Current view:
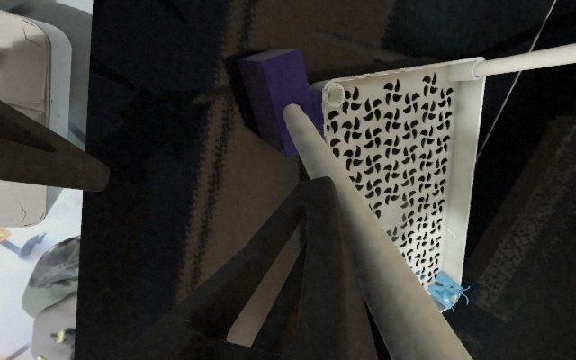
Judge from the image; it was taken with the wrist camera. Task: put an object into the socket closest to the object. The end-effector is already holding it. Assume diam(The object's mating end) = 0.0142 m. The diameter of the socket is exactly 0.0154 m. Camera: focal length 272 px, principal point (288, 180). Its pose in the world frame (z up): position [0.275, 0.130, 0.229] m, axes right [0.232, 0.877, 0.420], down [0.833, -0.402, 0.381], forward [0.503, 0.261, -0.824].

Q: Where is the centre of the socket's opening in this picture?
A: (294, 114)

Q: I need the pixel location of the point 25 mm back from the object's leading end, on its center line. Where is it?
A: (301, 128)

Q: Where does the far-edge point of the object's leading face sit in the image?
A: (300, 116)

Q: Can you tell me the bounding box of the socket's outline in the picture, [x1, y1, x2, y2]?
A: [284, 102, 303, 125]

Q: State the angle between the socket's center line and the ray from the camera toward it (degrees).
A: 28°

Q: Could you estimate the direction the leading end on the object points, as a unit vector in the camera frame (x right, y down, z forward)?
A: [-0.19, -0.56, 0.80]

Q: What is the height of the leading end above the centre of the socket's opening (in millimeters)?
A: 12.2 mm

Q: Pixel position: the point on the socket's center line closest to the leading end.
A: (302, 117)

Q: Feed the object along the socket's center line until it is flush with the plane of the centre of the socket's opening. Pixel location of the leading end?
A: (284, 109)

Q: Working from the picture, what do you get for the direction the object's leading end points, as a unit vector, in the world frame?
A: [-0.11, 0.27, -0.96]

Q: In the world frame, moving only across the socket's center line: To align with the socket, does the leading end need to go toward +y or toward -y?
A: +y

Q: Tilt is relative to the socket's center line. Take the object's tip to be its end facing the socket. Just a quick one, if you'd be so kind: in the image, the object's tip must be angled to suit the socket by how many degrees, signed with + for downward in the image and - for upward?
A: +15°

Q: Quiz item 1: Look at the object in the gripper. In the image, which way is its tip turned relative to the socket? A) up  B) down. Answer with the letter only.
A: A

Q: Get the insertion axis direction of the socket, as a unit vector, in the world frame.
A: [0.00, 0.00, -1.00]

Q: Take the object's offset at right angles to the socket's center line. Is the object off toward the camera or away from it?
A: toward

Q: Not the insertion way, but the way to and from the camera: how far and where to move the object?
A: 8.2 mm farther from the camera

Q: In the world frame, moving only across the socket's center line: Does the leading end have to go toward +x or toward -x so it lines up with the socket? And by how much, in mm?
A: +x, 5.3 mm

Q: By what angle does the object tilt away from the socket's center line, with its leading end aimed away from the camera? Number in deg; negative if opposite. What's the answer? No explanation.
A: 8

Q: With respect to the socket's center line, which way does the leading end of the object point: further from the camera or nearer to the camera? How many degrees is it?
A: Further, 8°

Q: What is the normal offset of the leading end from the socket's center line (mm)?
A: 8.2 mm
